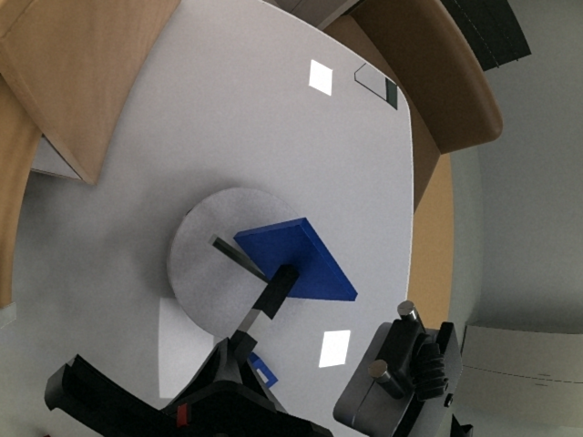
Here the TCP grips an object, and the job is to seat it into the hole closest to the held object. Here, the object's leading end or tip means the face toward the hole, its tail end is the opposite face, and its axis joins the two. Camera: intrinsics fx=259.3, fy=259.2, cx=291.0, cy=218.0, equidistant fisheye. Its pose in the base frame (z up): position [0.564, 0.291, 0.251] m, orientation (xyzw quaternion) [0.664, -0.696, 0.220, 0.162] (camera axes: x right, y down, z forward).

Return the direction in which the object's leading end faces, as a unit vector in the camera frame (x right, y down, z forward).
[-0.69, 0.16, 0.70]
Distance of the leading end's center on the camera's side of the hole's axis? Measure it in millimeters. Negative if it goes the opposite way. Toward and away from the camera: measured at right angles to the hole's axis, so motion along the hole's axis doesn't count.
-8.9
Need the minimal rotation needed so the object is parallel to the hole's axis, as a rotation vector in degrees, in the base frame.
[-13, -4, 0]
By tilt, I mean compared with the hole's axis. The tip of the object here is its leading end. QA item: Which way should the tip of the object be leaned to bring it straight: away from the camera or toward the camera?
The tip should be leaned 12° away from the camera.
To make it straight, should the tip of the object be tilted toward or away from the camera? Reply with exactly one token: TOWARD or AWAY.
AWAY
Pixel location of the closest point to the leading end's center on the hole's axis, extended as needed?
[252, 266]
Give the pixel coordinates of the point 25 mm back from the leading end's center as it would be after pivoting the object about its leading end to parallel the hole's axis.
[275, 269]
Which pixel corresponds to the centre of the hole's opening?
[249, 265]
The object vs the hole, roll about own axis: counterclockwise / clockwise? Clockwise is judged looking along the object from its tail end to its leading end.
Clockwise
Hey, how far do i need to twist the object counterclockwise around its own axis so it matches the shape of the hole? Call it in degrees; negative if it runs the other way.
11
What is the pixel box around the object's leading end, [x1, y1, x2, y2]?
[232, 231, 288, 297]
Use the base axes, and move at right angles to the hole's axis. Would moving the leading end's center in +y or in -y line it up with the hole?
+y
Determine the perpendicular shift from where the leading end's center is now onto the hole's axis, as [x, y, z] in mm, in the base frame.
[1.4, 8.9, 0.0]
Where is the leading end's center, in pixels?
[262, 266]
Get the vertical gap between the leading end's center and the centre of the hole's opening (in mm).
6.9
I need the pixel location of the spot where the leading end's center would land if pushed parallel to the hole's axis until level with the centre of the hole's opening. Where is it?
[259, 266]
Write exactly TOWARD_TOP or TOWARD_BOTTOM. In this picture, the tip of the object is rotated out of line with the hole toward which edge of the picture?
TOWARD_BOTTOM
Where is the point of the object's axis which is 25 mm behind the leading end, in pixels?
[281, 266]
